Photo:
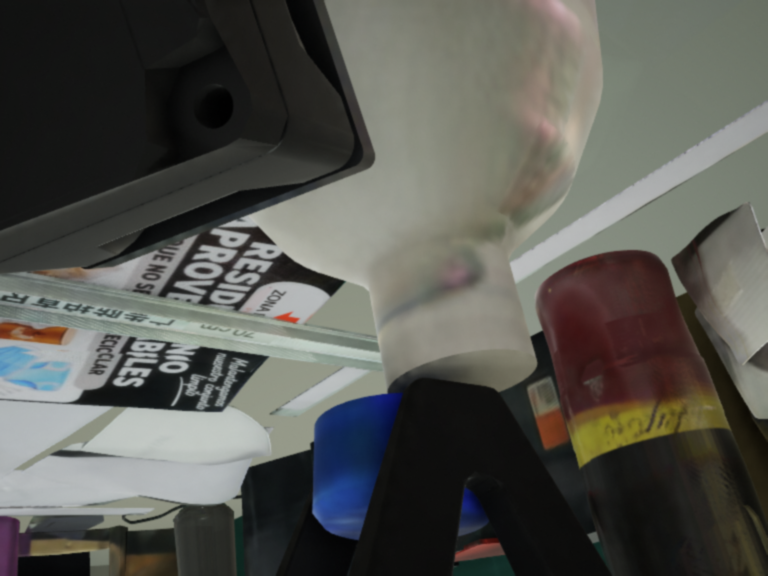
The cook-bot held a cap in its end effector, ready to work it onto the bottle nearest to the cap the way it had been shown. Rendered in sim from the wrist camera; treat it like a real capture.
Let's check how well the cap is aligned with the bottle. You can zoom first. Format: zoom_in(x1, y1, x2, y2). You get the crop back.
zoom_in(170, 80, 580, 490)
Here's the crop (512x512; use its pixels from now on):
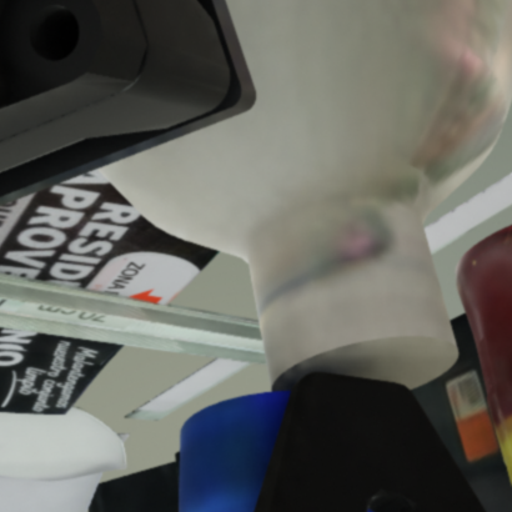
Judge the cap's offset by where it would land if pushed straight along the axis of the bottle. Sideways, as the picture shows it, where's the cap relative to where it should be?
Too far left
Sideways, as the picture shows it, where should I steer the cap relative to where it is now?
Further right
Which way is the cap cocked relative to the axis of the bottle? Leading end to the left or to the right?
right
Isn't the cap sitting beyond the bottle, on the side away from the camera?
Yes
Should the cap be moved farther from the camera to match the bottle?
No
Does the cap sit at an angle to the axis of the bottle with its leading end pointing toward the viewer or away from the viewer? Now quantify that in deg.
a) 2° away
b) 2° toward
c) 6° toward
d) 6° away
d
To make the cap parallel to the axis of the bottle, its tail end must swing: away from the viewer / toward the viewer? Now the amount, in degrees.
away, 6°
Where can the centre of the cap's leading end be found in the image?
x=290, y=434
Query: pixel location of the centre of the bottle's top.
x=365, y=374
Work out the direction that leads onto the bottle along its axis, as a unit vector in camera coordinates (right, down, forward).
[-0.17, -0.88, 0.44]
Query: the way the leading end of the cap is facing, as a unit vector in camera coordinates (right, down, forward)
[-0.03, -0.85, 0.52]
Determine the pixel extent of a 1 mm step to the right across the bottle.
7.9
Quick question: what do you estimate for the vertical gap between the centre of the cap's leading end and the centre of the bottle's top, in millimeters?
4.5 mm
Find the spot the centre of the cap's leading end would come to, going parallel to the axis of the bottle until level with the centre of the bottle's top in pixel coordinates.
x=283, y=401
